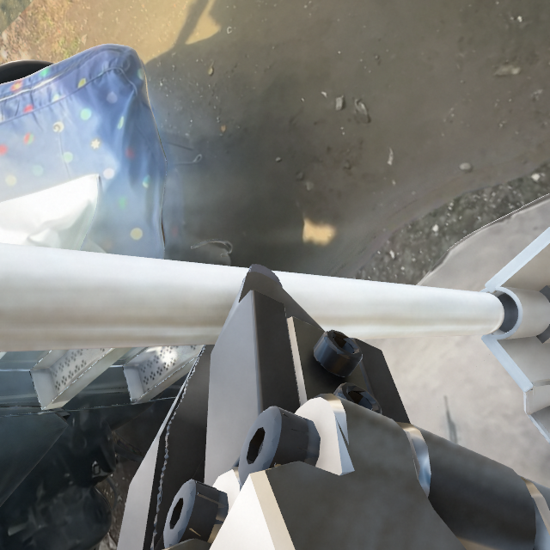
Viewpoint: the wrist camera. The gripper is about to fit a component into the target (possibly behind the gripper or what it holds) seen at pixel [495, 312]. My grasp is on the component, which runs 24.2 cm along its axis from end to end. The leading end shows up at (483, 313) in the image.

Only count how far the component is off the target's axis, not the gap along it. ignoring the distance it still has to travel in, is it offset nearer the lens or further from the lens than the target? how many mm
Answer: further from the lens, 2 mm

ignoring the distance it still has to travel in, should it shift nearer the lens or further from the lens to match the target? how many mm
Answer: nearer the lens, 2 mm

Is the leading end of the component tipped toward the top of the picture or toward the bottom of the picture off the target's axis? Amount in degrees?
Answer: 1 degree down

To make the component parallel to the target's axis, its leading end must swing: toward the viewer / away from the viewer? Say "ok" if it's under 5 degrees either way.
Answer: ok

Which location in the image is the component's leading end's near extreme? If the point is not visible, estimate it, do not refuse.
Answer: (504, 313)

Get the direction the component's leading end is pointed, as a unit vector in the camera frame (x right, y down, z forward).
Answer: [0.65, 0.06, 0.75]

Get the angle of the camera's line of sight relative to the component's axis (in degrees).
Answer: 22

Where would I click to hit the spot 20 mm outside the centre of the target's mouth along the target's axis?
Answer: (470, 313)

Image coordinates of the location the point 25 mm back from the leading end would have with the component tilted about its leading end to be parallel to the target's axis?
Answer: (450, 313)

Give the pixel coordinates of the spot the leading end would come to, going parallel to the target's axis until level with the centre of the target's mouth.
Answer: (489, 313)
